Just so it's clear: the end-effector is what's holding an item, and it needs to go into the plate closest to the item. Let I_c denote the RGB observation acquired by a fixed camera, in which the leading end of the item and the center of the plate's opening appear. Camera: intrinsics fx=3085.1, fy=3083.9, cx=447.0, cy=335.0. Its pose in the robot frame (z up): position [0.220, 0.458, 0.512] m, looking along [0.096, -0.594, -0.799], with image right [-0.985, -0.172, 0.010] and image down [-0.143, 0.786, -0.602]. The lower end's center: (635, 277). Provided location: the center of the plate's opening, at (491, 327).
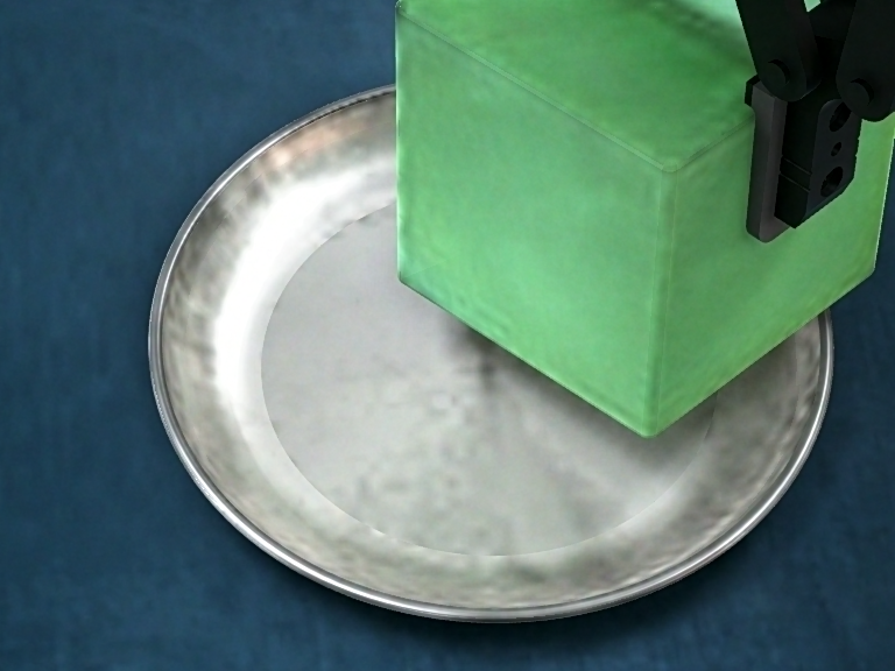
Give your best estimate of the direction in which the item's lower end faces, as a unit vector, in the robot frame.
[-0.02, 0.14, -0.99]
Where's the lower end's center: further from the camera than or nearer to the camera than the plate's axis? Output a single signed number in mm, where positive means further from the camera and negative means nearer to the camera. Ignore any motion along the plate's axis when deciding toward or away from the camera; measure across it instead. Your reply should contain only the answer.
9.6
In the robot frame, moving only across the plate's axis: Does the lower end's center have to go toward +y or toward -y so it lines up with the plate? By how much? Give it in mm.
+y, 12.4 mm
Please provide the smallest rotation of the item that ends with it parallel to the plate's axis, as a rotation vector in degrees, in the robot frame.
[-8, -1, 0]
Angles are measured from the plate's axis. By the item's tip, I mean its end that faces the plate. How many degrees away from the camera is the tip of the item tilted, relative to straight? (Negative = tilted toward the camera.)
-8°
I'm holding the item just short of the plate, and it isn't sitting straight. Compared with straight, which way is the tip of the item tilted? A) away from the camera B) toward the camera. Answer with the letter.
B
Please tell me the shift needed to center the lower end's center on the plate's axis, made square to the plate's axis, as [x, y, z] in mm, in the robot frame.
[27.4, 12.4, 0.0]
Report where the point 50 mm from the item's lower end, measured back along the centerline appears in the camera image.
(649, 88)
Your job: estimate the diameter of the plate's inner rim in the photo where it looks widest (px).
658 px
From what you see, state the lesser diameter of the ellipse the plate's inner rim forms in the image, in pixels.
522 px
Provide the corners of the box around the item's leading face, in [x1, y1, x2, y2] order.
[395, 120, 875, 453]
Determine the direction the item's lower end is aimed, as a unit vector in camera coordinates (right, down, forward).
[-0.01, 0.71, 0.71]
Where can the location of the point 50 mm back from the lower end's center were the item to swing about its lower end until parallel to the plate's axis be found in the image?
(651, 114)
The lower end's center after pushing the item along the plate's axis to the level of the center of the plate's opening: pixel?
(633, 298)
